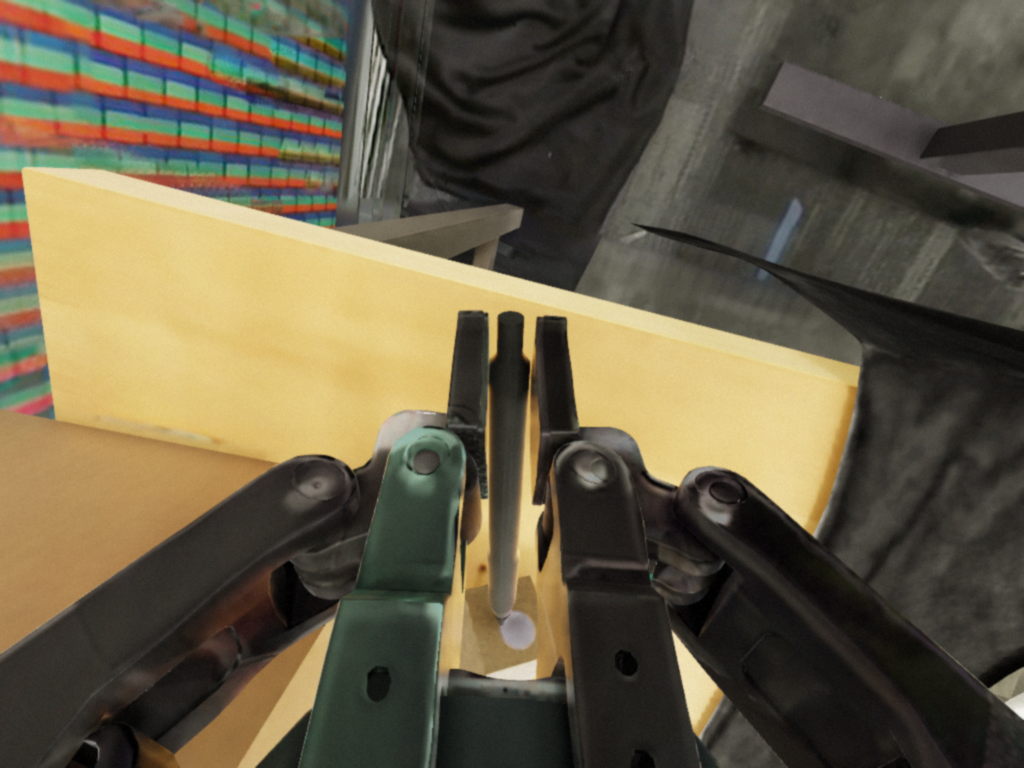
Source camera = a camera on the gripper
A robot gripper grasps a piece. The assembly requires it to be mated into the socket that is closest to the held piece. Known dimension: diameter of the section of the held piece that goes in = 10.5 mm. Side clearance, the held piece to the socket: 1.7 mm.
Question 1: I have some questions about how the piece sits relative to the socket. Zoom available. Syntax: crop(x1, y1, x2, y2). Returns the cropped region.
crop(460, 520, 590, 650)
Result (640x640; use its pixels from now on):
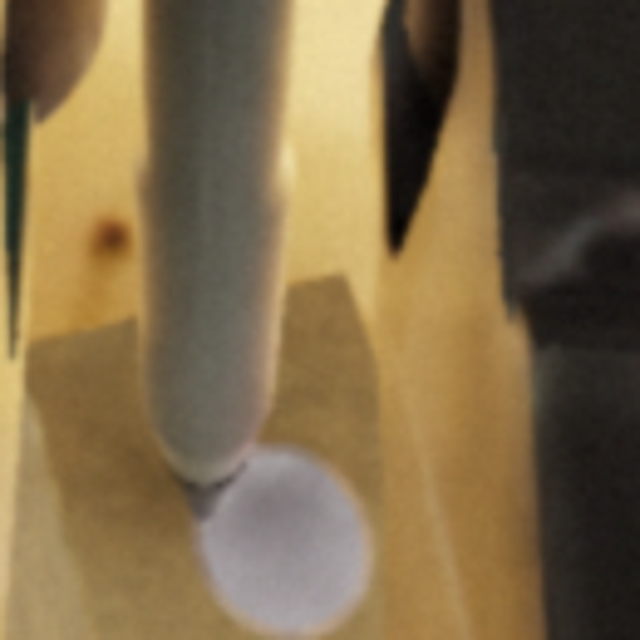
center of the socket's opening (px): (282,539)
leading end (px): (203,508)
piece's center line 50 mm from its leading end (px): (216,148)
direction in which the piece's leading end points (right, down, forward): [-0.03, 0.78, 0.62]
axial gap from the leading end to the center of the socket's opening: 3.1 mm
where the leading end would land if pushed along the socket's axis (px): (193,523)
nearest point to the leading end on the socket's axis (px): (294,524)
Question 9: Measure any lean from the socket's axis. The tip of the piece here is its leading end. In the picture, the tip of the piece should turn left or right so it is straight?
left
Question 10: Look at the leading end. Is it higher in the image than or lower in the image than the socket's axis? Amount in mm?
higher, 0.4 mm
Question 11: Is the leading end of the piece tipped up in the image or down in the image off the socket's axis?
down
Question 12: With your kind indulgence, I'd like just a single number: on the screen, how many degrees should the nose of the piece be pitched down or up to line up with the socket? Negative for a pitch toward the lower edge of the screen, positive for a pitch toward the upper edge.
+5°
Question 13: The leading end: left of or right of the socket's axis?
left
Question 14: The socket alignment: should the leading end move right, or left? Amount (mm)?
right, 7.7 mm
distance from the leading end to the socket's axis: 7.7 mm
